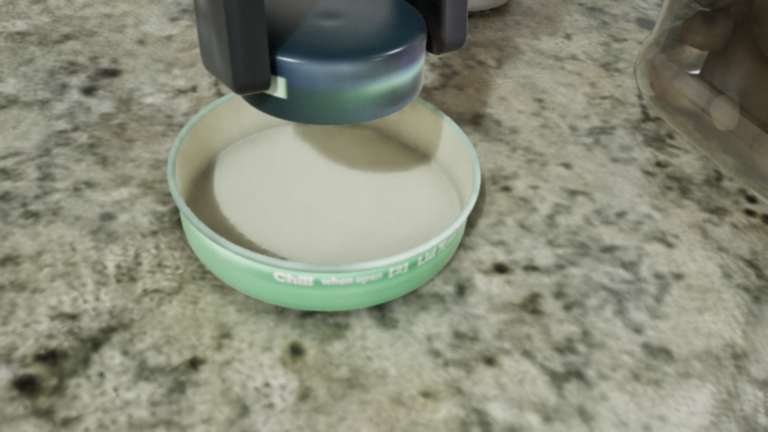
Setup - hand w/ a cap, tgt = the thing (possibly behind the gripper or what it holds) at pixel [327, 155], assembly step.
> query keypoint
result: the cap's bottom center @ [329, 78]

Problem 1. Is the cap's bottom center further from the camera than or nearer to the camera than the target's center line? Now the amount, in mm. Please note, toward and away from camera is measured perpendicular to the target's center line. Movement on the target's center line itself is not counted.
0.0 mm

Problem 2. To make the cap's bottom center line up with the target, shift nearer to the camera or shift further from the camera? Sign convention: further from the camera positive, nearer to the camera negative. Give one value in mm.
0.0

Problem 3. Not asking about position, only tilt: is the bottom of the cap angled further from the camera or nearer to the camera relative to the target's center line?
nearer

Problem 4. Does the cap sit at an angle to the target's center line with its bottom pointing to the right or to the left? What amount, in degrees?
right, 2°

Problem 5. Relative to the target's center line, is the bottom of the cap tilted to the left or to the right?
right
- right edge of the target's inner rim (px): [472, 160]
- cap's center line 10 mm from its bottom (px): [329, 34]
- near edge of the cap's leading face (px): [328, 127]
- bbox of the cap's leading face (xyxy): [235, 39, 422, 127]
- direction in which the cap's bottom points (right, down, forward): [-0.03, 0.78, 0.63]
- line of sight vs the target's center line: 53°
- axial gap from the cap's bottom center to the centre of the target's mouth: 20.9 mm
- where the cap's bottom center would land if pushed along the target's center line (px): [327, 155]
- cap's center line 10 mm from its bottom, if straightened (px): [331, 35]
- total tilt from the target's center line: 4°
